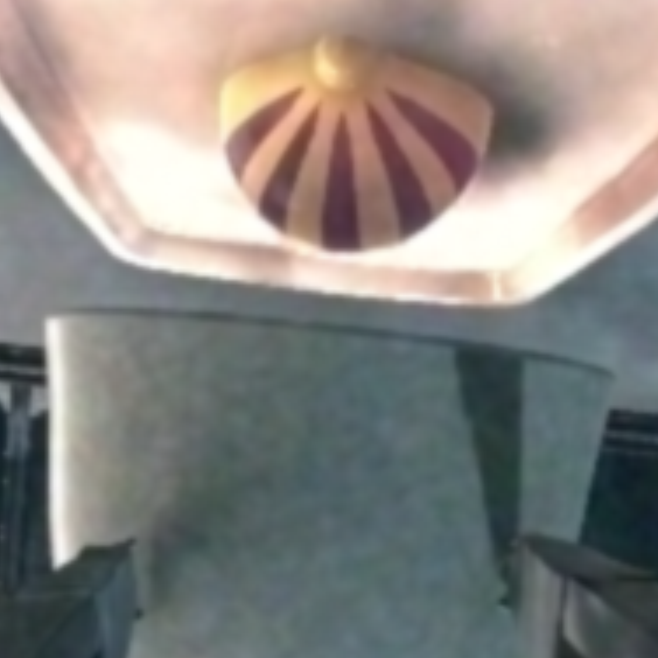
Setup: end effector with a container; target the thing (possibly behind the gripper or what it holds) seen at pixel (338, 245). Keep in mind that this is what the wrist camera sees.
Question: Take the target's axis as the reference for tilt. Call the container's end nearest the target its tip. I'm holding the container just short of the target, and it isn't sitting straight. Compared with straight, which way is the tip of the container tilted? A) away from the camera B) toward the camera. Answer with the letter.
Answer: B
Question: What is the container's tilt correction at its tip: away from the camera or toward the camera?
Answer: The tip needs 4° away from the camera.
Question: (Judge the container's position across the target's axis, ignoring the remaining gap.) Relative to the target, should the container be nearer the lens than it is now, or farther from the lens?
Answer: Nearer
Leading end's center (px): (329, 349)
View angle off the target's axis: 75 degrees
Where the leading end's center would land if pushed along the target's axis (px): (339, 256)
